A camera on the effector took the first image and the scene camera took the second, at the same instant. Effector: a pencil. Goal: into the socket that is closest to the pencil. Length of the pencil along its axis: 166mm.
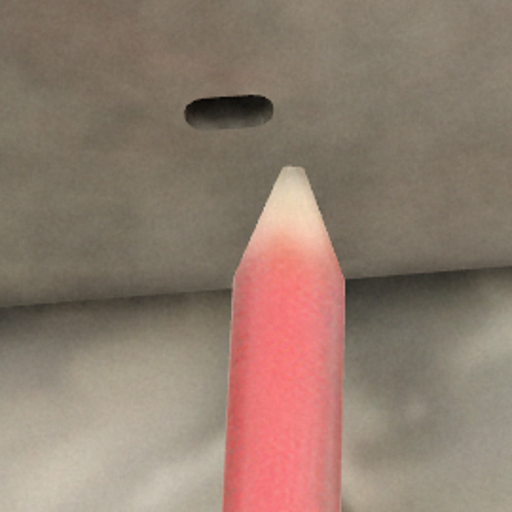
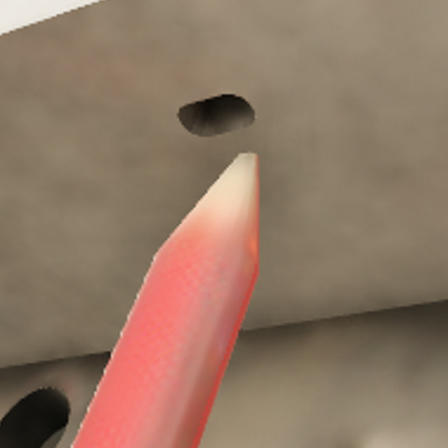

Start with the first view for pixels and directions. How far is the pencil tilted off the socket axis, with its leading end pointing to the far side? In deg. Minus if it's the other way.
-2
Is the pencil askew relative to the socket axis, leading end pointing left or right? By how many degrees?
right, 8°
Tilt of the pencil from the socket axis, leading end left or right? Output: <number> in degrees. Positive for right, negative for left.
8
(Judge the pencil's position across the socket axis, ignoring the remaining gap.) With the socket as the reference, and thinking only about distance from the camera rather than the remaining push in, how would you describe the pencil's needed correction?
Closer to the camera
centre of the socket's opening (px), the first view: [229, 113]
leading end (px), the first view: [293, 169]
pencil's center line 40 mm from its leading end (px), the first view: [282, 490]
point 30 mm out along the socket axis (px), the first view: [251, 333]
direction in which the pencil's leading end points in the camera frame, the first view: [0.02, -0.95, 0.31]
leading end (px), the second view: [248, 156]
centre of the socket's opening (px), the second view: [216, 116]
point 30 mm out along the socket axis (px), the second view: [144, 318]
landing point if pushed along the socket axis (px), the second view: [263, 107]
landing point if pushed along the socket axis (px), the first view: [286, 111]
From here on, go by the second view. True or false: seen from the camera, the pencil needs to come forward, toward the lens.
False
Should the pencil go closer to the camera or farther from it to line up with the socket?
Farther
